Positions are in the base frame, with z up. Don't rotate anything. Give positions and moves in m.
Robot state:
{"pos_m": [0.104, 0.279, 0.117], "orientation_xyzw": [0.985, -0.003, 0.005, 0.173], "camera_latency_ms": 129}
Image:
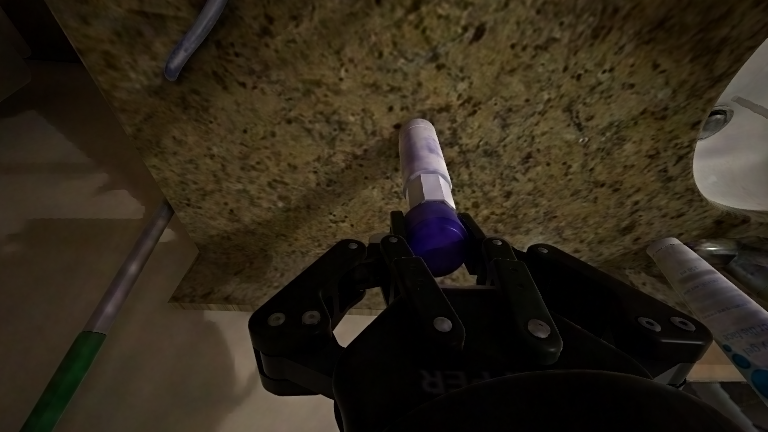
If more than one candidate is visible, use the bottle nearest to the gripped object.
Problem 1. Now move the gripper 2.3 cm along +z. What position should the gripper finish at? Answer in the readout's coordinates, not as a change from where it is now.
[0.104, 0.279, 0.140]

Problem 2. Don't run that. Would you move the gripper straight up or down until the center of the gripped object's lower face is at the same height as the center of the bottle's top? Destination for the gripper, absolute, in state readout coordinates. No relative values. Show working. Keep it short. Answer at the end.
Now at [0.104, 0.279, 0.117]
Move by [0.000, 0.000, -0.009]
x: 0.104 + 0.000 = 0.104
y: 0.279 + 0.000 = 0.279
z: 0.117 - 0.009 = 0.108
Answer: [0.104, 0.279, 0.108]

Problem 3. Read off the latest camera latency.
129 ms
